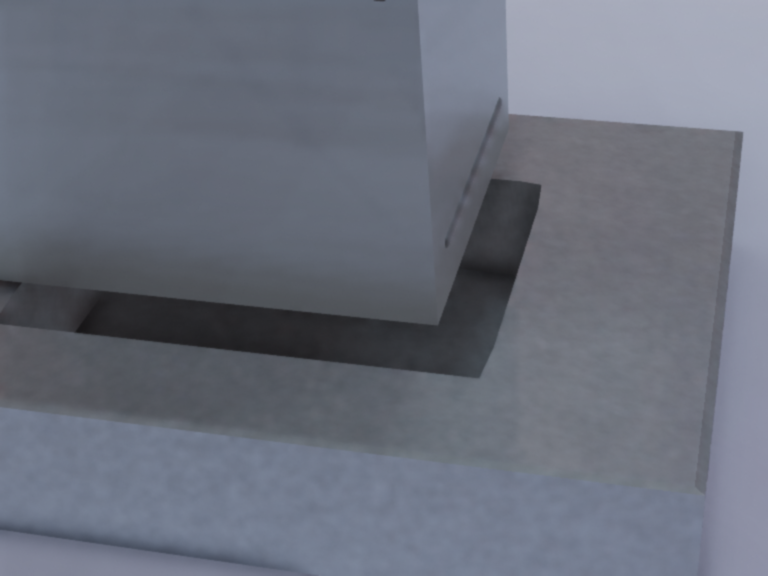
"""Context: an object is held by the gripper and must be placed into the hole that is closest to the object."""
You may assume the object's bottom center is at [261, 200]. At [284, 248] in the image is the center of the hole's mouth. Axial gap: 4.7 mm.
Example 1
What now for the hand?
Swing the object's top 3° right and 4° away from the camera, pivoting on its bottom. Move the object 3.7 mm right and 10.5 mm towards the camera. Then slide it straight in.
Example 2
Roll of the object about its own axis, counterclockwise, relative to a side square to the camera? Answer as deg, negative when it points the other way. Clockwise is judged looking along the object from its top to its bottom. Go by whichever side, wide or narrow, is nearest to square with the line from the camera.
-22
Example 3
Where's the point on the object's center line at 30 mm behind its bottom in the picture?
[241, 60]
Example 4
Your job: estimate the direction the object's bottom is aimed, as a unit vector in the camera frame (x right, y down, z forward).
[0.07, 0.80, 0.60]
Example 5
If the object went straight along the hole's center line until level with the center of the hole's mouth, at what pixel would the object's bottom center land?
[262, 222]
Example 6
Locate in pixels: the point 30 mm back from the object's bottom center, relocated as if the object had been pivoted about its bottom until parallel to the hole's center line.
[248, 53]
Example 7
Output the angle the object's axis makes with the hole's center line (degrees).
5°
